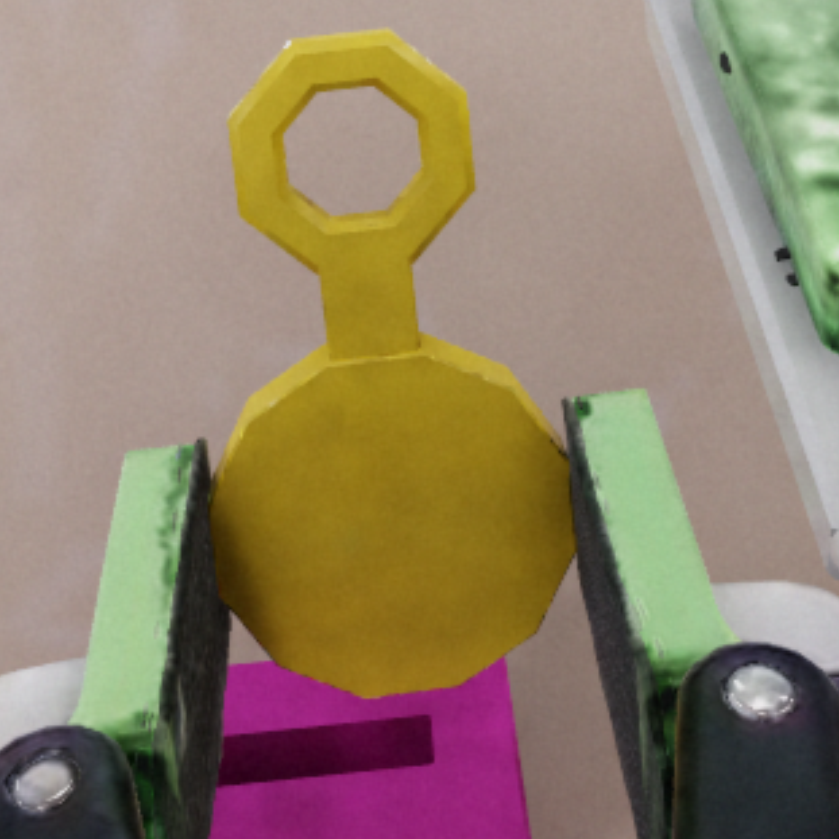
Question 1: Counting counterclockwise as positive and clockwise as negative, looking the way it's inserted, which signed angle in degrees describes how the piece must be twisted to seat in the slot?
-2°

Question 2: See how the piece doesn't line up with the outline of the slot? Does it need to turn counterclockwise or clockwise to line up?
clockwise

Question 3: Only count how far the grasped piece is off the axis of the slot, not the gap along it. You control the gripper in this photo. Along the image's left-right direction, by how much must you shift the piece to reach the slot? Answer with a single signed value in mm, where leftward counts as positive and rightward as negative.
+16.7 mm

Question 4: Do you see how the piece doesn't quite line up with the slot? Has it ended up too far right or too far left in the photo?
It's ended up too far right.

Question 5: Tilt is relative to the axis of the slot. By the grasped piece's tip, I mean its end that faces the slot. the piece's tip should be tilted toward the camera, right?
no
